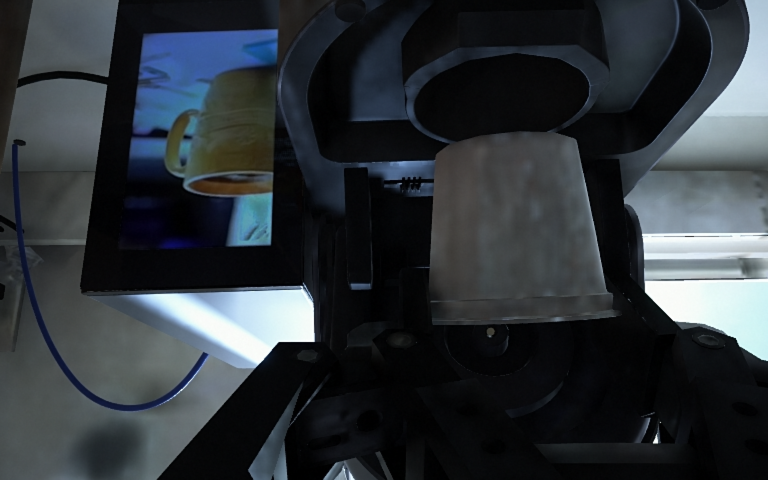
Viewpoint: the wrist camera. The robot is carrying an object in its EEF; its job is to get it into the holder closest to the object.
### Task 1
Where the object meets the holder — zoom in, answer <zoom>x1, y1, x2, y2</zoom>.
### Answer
<zoom>240, 0, 670, 430</zoom>
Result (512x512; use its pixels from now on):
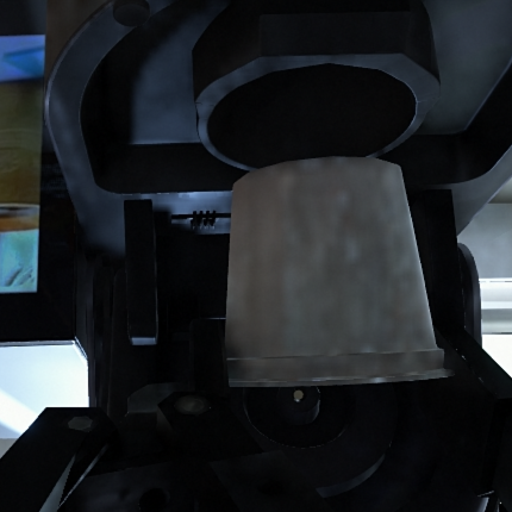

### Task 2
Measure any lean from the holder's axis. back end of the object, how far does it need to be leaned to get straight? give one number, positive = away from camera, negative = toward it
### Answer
-13°

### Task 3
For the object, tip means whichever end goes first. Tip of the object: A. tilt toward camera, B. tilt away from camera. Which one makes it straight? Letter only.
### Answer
B

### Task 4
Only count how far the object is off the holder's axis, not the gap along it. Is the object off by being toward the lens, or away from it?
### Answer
Away from the lens, 0.9 mm.

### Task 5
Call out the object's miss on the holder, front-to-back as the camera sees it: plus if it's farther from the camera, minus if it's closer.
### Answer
+0.9 mm

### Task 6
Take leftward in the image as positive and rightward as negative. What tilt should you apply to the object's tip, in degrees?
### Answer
2°

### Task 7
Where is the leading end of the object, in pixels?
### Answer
[316, 177]

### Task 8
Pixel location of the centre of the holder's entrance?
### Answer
[309, 122]

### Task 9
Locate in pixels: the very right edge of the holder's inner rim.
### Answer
[415, 107]

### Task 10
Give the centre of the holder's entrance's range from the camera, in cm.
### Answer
17.1 cm

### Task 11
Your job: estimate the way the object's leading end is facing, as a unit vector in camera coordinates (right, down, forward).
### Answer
[-0.05, -0.99, 0.09]

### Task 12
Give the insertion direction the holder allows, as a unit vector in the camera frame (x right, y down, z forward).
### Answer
[-0.03, -0.95, 0.32]

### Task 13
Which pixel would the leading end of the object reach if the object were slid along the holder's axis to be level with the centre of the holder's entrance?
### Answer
[310, 124]

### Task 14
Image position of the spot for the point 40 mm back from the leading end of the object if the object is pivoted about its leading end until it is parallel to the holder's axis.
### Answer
[334, 353]

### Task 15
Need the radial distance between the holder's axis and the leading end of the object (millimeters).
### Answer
0.9 mm
